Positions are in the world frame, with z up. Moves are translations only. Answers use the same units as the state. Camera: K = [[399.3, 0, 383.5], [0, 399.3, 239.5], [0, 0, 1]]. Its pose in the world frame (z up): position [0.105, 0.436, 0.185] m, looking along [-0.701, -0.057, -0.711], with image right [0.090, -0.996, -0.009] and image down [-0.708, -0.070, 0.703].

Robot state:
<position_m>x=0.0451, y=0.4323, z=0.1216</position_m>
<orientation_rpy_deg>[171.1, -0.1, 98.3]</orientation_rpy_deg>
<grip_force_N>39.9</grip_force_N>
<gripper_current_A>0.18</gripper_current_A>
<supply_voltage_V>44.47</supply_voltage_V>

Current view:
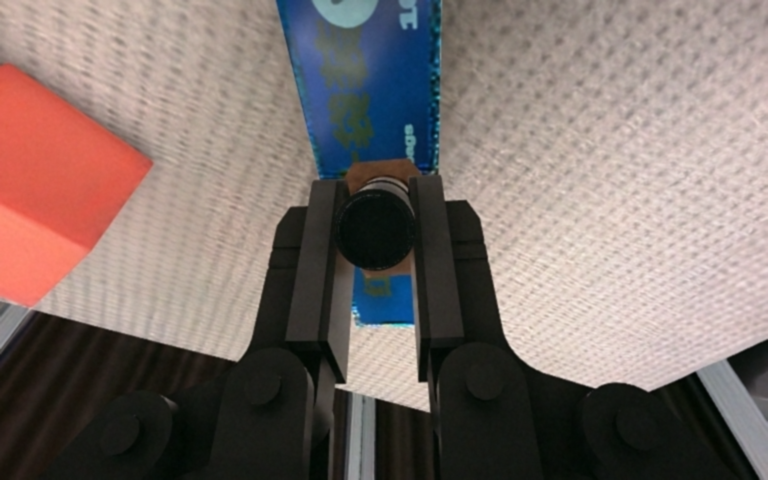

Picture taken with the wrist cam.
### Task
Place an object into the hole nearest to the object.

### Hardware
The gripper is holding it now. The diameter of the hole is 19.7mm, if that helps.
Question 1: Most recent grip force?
39.9 N

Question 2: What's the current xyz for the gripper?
x=0.0451, y=0.4323, z=0.1216

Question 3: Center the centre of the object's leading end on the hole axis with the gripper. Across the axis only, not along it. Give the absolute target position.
x=0.0461, y=0.4327, z=0.1198
